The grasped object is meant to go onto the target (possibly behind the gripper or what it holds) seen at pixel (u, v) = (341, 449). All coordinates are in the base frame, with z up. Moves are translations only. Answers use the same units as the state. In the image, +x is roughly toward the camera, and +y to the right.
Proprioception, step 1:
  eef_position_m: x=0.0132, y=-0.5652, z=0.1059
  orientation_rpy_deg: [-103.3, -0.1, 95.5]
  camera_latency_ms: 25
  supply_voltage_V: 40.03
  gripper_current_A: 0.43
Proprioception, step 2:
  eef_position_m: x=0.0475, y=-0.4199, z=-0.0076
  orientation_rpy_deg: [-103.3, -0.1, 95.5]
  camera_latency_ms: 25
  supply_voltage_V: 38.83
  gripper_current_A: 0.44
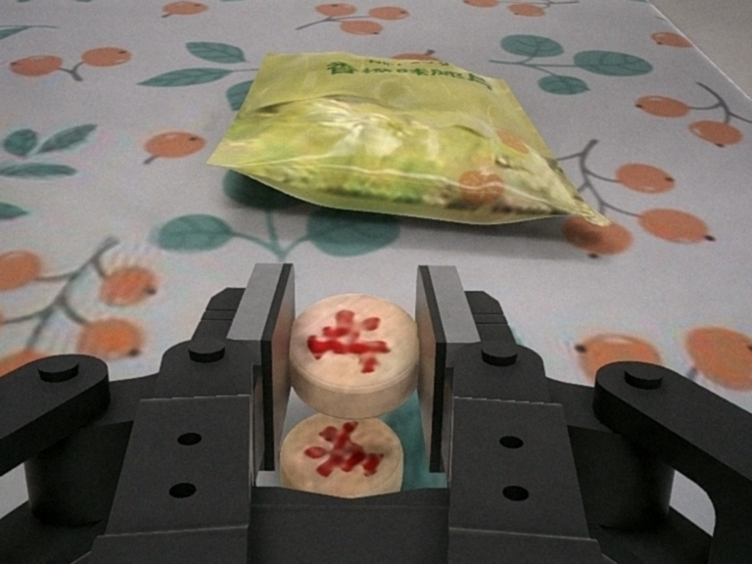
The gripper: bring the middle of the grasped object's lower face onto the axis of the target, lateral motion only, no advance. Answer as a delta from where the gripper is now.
x=0.0003, y=-0.0023, z=0.0000

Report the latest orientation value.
[-103.3, -0.1, 95.5]

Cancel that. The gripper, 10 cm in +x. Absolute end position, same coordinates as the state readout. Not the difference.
x=0.1475, y=-0.4199, z=-0.0076
